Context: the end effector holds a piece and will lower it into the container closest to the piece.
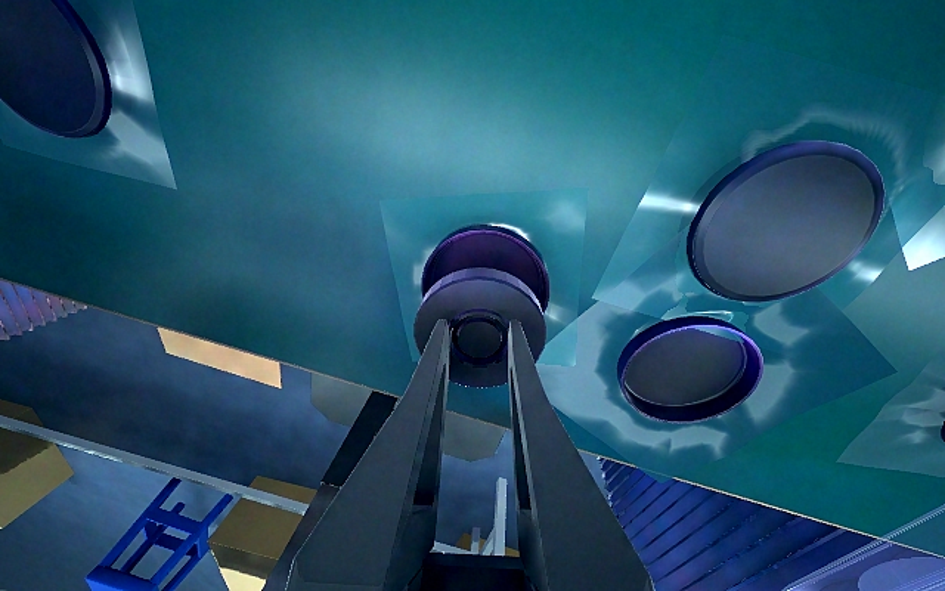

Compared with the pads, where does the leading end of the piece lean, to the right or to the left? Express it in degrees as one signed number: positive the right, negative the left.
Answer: 0

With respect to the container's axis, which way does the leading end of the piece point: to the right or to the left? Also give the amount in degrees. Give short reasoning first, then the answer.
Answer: Leading end at (480, 323)
10 mm back along its center line: (479, 336)
If it were straight, that would be at (477, 336)
The difference has a component of 2.0 px to the right
At about 2.39 px/mm, that's 2.0 / 2.39 = 0.8 mm
Its rear end leans asin(0.8 / 10) = 5° that way, so its leading end points to the left
Answer: left, 5°

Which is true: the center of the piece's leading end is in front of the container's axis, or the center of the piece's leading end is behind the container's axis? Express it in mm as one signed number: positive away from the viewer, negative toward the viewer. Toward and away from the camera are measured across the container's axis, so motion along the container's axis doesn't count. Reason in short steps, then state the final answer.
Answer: Leading end at (480, 323), container at (483, 293)
Gap along the axis ≈ 15.1 mm
Pushed straight in, it lands at (483, 307)
Its miss has a component of 13.7 px away from the viewer
Scale that way ≈ 1.82 px/mm
Offset = 13.7 / 1.82 = 7.5 mm
Answer: 7.5

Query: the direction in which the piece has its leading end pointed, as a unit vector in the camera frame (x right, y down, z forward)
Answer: [0.04, -0.45, 0.89]

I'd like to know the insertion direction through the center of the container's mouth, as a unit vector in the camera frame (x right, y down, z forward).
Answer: [0.13, -0.45, 0.88]

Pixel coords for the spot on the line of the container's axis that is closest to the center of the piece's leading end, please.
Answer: (480, 308)
